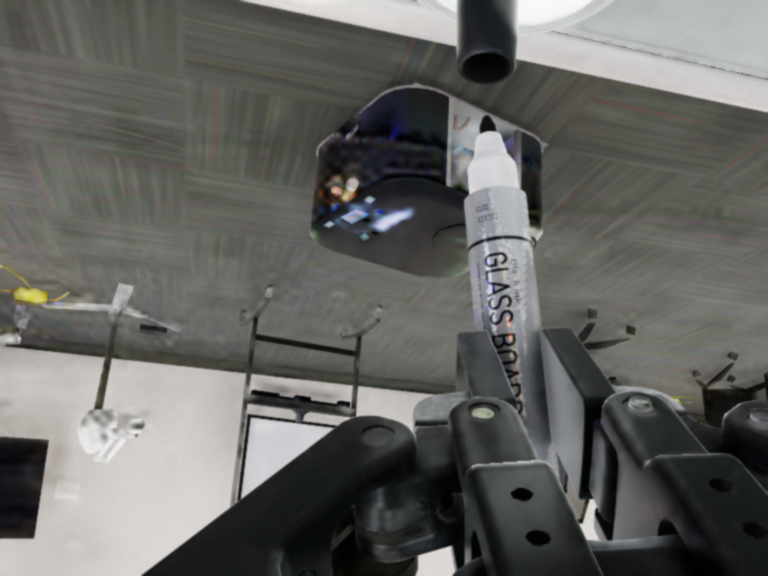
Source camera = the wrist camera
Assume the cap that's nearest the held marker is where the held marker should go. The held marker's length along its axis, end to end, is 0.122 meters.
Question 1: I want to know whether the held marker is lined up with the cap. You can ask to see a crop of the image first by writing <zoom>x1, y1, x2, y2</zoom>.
<zoom>360, 0, 600, 240</zoom>
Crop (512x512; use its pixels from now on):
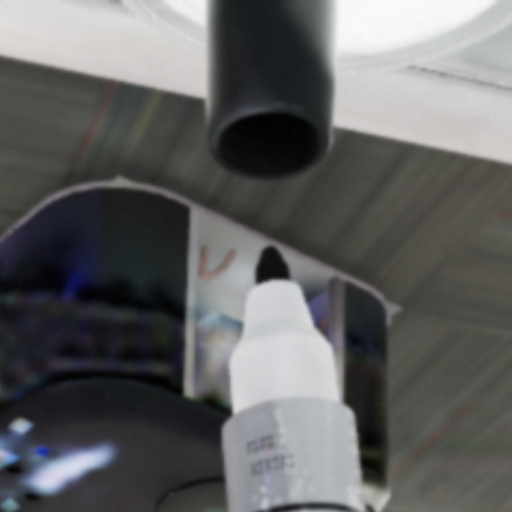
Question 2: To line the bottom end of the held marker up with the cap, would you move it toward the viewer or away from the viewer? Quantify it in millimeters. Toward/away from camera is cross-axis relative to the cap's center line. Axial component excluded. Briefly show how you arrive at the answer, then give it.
Leading end at (269,247), cap at (269,145)
Gap along the axis ≈ 18.6 mm
Pushed straight in, it lands at (271,121)
Its miss has a component of 23.3 px toward the viewer
Scale that way ≈ 4.88 px/mm
Offset = 23.3 / 4.88 = 4.8 mm
=> Away, 4.8 mm
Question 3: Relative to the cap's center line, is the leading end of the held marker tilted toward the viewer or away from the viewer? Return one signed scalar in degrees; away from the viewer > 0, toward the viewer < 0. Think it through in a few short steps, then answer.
If it were straight, the held marker would be seen about 57° from end-on
It's seen about 59° from end-on
Its rear end leans 59 - 57 = 2° away from the viewer, so its leading end points toward the viewer
=> -2
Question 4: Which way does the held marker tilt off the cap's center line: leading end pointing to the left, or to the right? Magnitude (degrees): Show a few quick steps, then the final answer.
Leading end at (269,247)
30 mm back along its center line: (292,471)
If it were straight, that would be at (266,468)
The difference has a component of 26.5 px to the right
At about 8.64 px/mm, that's 26.5 / 8.64 = 3.1 mm
Its rear end leans asin(3.1 / 30) = 6° that way, so its leading end points to the left
=> Left, 6°
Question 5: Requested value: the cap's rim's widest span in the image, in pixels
104 px
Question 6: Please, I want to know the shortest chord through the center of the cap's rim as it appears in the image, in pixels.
64 px
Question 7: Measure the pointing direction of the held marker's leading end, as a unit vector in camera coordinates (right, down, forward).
[-0.05, -0.95, 0.32]
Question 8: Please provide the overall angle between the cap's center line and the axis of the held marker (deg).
6°
